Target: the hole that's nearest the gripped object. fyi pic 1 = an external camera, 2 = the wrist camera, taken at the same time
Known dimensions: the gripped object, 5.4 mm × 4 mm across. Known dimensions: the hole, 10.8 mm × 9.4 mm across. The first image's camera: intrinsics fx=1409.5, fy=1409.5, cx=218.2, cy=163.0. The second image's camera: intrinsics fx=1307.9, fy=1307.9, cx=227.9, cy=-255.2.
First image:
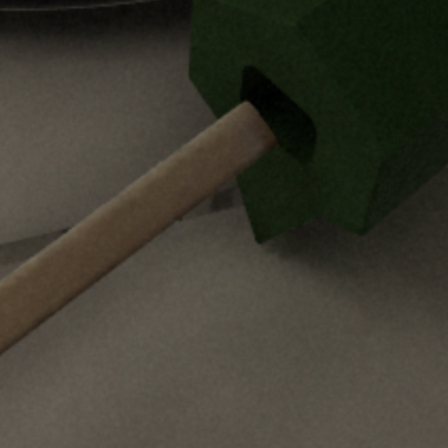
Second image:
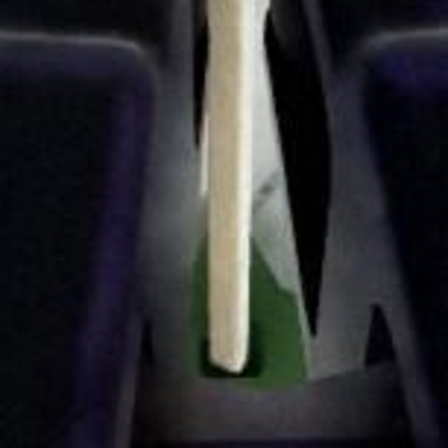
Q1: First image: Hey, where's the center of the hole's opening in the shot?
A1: (277, 115)

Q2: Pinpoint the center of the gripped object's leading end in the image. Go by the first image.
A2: (256, 125)

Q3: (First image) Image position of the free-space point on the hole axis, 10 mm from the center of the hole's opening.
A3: (206, 170)

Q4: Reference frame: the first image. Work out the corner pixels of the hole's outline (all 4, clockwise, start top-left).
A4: (244, 57), (319, 124), (309, 172), (238, 107)

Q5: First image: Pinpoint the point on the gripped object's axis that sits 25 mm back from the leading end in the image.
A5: (64, 270)

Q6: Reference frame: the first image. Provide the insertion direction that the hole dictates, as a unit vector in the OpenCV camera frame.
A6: [0.73, -0.57, 0.38]

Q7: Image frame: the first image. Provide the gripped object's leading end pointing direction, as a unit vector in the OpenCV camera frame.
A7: [0.73, -0.55, 0.41]

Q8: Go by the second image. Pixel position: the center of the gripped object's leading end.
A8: (228, 356)

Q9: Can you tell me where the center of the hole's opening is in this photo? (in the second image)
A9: (232, 349)

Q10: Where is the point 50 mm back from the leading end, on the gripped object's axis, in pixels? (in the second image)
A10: (229, 190)

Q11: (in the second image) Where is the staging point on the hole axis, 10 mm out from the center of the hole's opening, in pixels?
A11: (232, 318)

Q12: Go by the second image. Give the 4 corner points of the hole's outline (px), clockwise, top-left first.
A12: (198, 322), (263, 319), (267, 377), (199, 379)

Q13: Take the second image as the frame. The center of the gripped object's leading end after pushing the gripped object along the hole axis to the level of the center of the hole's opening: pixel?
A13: (228, 367)

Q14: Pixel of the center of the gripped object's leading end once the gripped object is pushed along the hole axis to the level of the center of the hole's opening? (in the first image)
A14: (284, 104)

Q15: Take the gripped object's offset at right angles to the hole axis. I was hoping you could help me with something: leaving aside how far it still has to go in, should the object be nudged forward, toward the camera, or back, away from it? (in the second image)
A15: back

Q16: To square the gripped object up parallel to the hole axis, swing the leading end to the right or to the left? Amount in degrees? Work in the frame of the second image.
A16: 0 deg

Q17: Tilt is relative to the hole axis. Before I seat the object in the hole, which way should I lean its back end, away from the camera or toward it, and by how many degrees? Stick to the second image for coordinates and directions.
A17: Away from the camera, by 2 degrees.

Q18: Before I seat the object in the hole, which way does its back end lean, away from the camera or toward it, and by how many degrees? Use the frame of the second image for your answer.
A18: Toward the camera, by 2 degrees.

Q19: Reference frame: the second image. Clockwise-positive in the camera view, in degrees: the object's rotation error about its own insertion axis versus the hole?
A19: 26°

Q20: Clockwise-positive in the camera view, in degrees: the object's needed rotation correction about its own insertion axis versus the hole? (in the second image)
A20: -26°

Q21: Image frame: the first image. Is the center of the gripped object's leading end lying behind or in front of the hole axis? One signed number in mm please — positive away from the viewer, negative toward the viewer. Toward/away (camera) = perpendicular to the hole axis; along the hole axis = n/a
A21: -3.0

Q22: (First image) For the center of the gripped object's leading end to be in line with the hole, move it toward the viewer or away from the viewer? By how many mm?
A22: Away, 3.0 mm

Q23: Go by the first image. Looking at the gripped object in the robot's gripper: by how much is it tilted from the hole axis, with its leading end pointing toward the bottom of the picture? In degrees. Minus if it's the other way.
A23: +1
